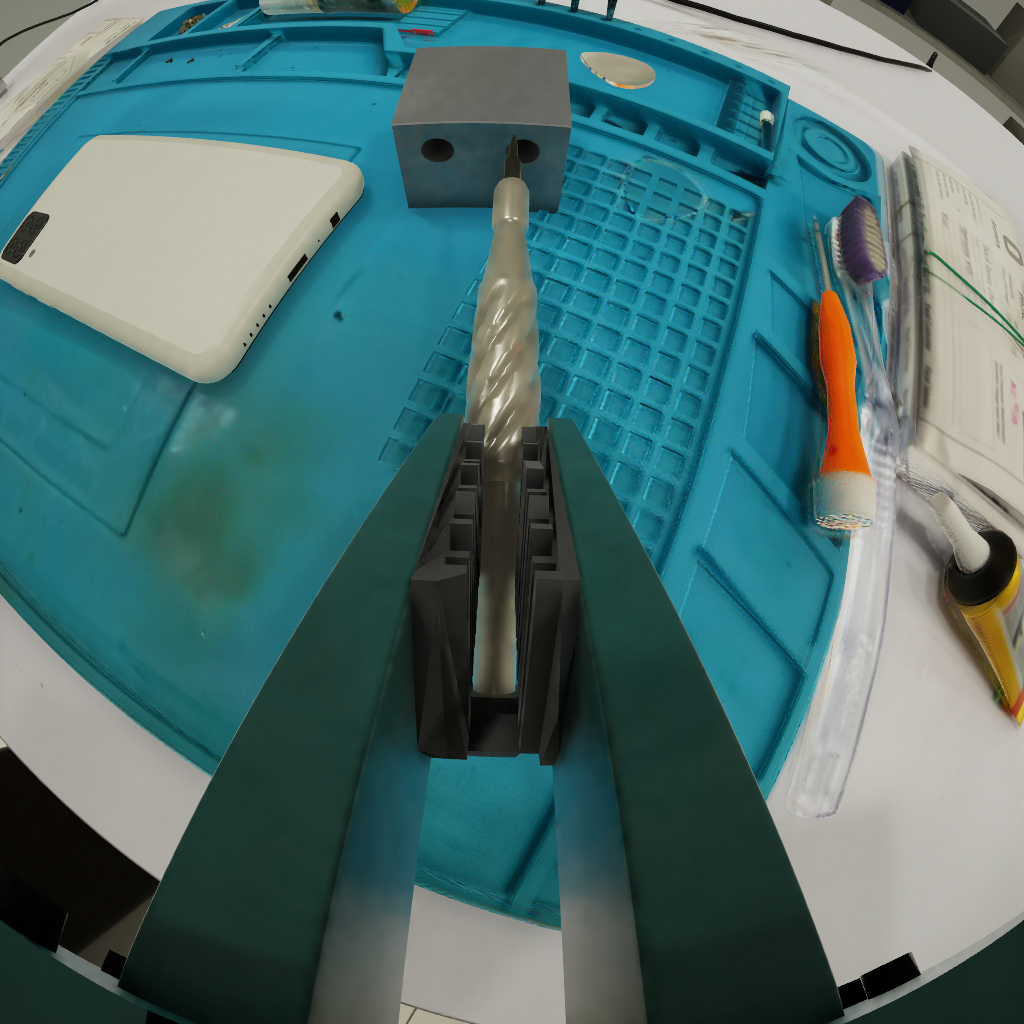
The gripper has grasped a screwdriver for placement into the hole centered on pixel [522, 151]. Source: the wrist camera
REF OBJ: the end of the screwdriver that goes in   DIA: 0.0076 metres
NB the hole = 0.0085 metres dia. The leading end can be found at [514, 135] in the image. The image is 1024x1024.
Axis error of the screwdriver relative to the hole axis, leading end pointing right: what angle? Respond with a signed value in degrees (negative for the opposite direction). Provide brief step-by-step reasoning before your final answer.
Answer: Leading end at [514, 135]
50 mm back along its center line: [506, 307]
If it were straight, that would be at [505, 300]
The difference has a component of 1.3 px right
At about 5.38 px/mm, that's 1.3 / 5.38 = 0.2 mm
Its back end leans asin(0.2 / 50) = 0° that way
So: 0
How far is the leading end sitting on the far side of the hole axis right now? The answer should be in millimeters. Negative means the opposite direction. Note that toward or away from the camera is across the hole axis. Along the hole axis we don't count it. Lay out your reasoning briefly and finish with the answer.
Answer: Leading end at [514, 135], hole at [522, 151]
Gap along the axis ≈ 3.0 mm
Pushed straight in, it lands at [514, 128]
Its miss has a component of 22.5 px towards the camera
Scale that way ≈ 2.94 px/mm
Offset = 22.5 / 2.94 = 7.7 mm
So: -7.7
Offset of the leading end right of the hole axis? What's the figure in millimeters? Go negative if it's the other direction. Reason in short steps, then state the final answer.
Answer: Leading end at [514, 135], hole at [522, 151]
Gap along the axis ≈ 3.0 mm
Pushed straight in, it lands at [514, 128]
Its miss has a component of 9.3 px left
Scale that way ≈ 4.11 px/mm
Offset = 9.3 / 4.11 = 2.3 mm
So: -2.3
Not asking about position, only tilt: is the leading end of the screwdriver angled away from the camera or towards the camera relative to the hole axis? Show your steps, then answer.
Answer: If it were straight, the screwdriver would be seen about 38° from end-on
It's seen about 41° from end-on
Its back end leans 41 - 38 = 3° away from the camera, so its leading end points towards the camera
So: Towards
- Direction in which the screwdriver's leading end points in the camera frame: [0.03, -0.99, 0.11]
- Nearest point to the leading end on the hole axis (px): [522, 158]
